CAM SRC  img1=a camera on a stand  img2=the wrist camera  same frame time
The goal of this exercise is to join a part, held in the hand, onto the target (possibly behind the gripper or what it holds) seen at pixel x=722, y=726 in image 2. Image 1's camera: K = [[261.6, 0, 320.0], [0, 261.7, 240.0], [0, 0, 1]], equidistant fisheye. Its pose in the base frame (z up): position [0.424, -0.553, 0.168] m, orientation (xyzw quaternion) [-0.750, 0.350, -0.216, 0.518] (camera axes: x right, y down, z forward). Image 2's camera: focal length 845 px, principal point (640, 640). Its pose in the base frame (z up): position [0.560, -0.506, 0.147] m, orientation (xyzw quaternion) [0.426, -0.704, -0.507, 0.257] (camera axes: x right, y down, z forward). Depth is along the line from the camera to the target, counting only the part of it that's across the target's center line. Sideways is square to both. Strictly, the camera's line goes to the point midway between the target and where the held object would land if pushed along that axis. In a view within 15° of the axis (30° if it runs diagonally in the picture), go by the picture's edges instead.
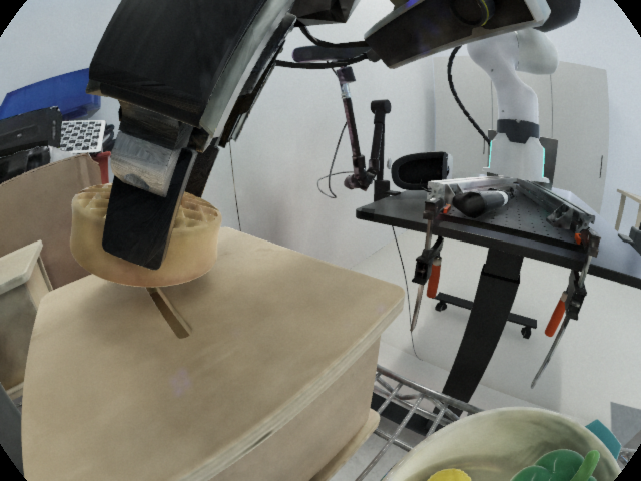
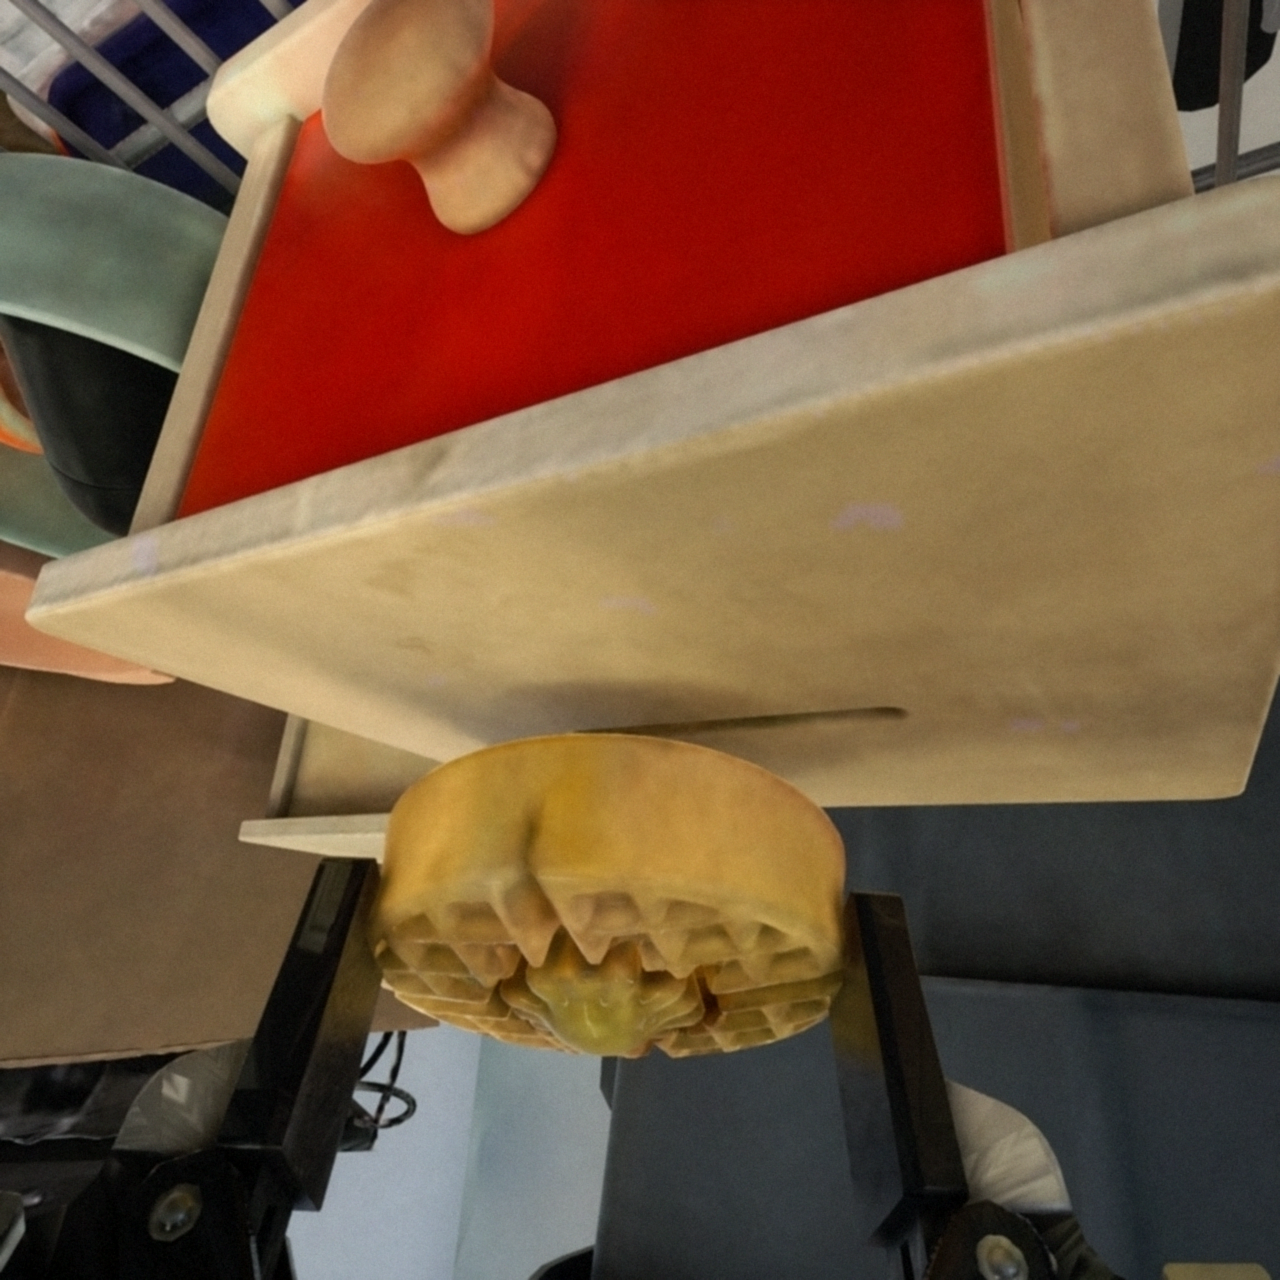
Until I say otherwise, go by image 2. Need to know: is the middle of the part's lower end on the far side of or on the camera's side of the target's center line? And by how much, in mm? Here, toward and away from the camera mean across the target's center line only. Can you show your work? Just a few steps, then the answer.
Image 2: leading end at (615, 852), target at (722, 726)
Image 1: leading end at (143, 247), target at (163, 301)
Let g be the gap along the axis, d the offset away from image 2's camera, and s the offset to the right in image 2
s ≈ -16.3 mm
In image 2 it looks 21.6 mm out along the axis: 0.96 g + 0.26 d + 0.02 s = 21.6
In image 1 it looks -1.2 mm across the axis (right is positive): -0.93 d - 0.37 s = -1.2
Solving: g = 20.7 mm, d = 7.8 mm
Final answer: Far side, 7.8 mm
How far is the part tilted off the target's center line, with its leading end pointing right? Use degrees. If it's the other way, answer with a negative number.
-1
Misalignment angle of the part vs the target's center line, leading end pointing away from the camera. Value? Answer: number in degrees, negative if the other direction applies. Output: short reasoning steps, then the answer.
If it were straight, the part would be seen about 83° from end-on
It's seen about 63° from end-on
Its rear end leans 83 - 63 = 20° towards the camera, so its leading end points away from the camera
Final answer: 20
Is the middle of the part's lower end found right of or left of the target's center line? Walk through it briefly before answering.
Leading end at (615, 852), target at (722, 726)
Gap along the axis ≈ 20.5 mm
Pushed straight on, it lands at (625, 732)
Its miss has a component of 96.3 px left
Scale that way ≈ 5.9 px/mm
Offset = 96.3 / 5.9 = 16.3 mm
Final answer: Left
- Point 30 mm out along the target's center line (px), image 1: (143, 236)
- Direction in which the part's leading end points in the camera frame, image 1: [-0.30, 0.92, 0.26]
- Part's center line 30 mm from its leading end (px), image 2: (600, 1045)
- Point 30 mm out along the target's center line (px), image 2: (715, 917)
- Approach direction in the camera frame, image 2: [0.07, -0.93, 0.35]
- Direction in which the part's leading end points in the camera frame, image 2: [0.05, -0.74, 0.66]
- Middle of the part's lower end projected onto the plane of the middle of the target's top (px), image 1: (155, 285)
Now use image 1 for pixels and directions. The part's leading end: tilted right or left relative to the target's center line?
Left
